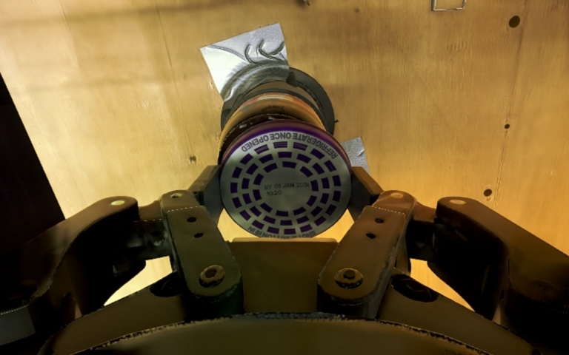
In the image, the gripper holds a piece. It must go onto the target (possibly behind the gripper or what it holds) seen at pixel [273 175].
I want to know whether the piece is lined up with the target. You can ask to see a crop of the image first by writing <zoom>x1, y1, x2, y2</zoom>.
<zoom>150, 60, 420, 330</zoom>
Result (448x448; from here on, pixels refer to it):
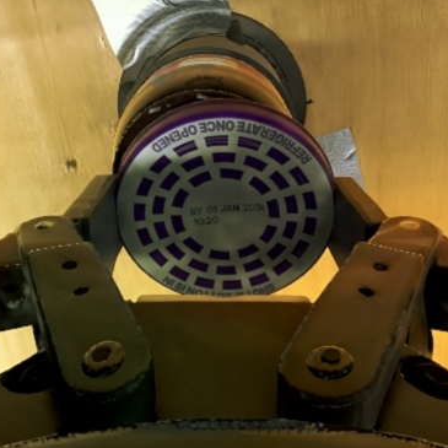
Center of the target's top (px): [204, 192]
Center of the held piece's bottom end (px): [225, 202]
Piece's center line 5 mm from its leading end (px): [225, 211]
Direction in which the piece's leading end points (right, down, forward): [0.01, -0.51, 0.86]
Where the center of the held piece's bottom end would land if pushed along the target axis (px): [225, 194]

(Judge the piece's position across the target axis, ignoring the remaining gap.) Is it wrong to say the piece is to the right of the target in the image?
No

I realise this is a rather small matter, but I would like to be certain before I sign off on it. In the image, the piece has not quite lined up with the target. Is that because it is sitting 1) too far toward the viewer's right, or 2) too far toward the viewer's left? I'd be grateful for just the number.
1

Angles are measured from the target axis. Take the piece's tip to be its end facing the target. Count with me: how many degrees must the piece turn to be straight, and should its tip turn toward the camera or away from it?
9 degrees, away from the camera.

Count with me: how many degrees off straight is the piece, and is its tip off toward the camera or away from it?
9 degrees, toward the camera.
